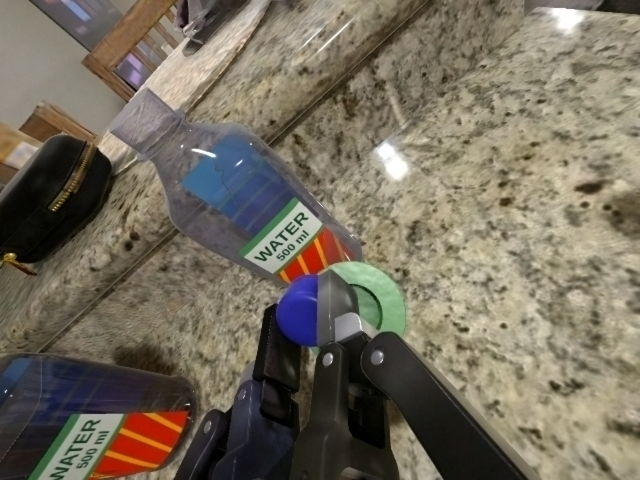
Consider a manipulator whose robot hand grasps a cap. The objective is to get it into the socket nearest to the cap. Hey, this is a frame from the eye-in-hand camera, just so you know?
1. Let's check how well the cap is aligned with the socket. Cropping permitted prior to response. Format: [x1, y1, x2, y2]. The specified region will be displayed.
[190, 160, 430, 400]
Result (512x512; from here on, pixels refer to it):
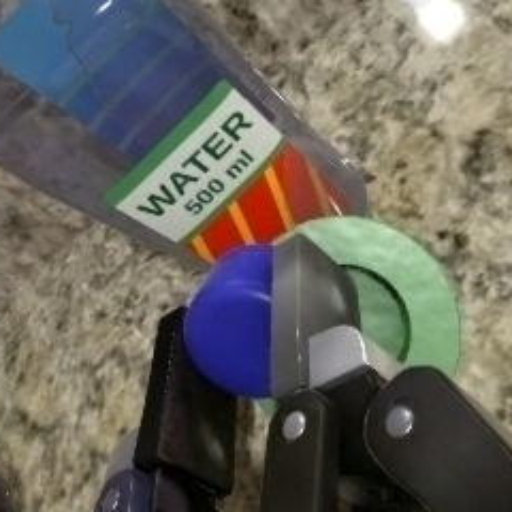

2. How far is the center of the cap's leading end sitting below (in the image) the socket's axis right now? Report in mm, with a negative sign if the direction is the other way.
-8

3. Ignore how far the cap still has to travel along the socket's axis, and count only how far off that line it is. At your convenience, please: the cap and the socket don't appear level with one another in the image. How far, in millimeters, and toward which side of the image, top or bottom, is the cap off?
Toward the top, 8 mm

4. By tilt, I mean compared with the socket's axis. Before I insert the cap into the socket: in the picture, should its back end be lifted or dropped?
Lifted

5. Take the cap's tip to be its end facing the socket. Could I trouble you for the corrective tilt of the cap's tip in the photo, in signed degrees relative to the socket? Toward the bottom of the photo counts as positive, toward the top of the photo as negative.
+26°

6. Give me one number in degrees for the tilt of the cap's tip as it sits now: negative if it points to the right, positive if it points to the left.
-9°
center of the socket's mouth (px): [344, 330]
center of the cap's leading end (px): [266, 300]
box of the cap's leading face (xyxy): [206, 243, 330, 353]
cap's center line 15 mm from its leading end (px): [250, 338]
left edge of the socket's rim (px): [279, 329]
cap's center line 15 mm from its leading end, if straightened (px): [259, 308]
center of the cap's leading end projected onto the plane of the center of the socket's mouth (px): [271, 295]
